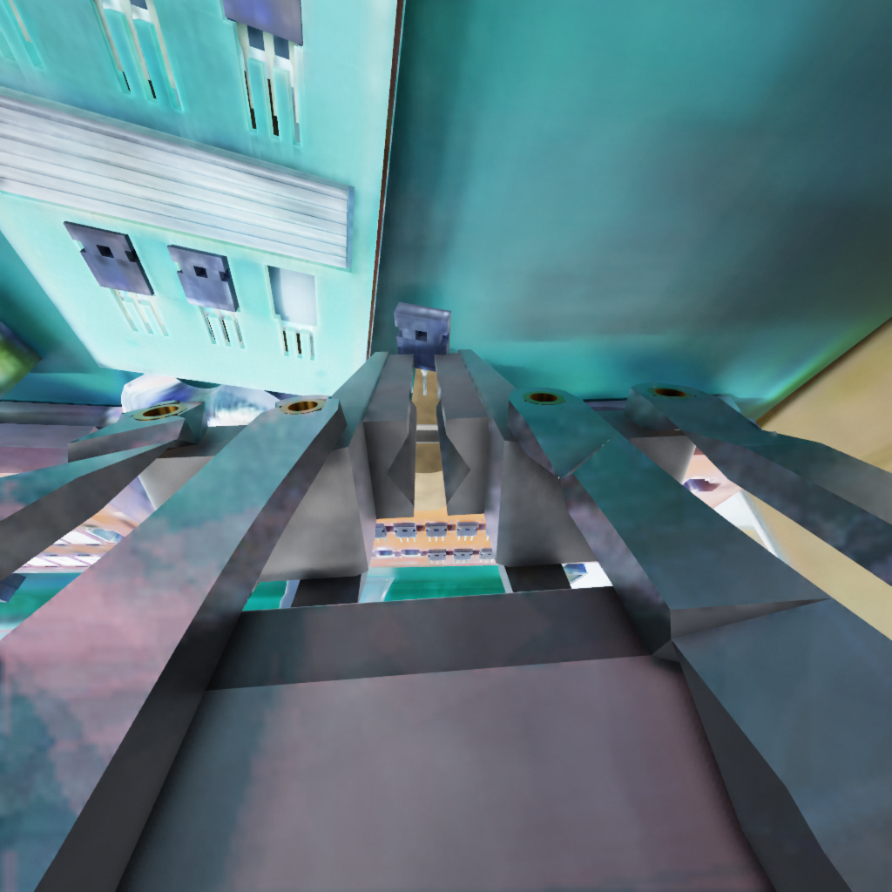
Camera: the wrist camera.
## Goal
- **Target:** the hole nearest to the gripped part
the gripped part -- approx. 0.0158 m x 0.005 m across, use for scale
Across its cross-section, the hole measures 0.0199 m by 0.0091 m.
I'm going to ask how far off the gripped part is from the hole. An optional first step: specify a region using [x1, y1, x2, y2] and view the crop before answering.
[350, 270, 580, 500]
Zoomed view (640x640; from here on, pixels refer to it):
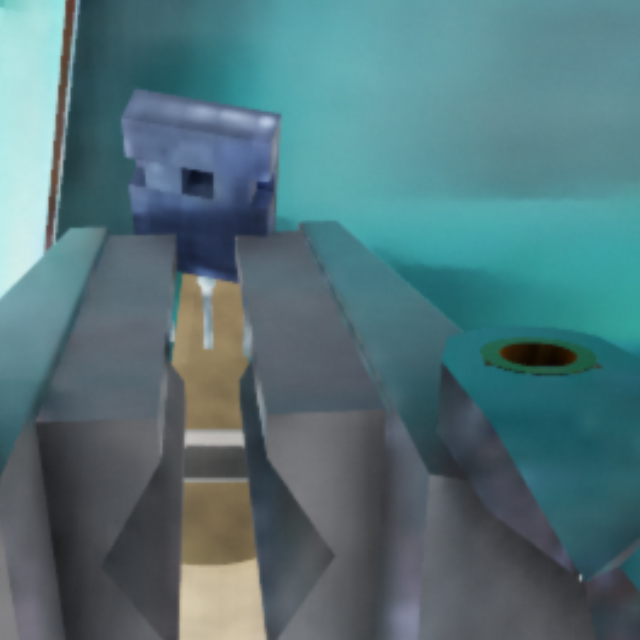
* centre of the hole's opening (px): [209, 455]
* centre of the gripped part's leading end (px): [208, 347]
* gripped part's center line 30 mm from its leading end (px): [203, 168]
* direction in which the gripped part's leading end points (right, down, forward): [-0.03, 0.53, 0.85]
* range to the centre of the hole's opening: 14.5 cm
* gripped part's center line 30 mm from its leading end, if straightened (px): [204, 154]
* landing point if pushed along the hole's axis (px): [211, 451]
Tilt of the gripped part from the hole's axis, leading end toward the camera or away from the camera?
away
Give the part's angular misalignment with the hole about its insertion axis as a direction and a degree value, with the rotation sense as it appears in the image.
clockwise 14 deg
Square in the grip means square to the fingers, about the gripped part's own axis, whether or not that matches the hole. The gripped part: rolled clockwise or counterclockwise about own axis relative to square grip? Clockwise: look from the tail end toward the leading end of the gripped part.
clockwise
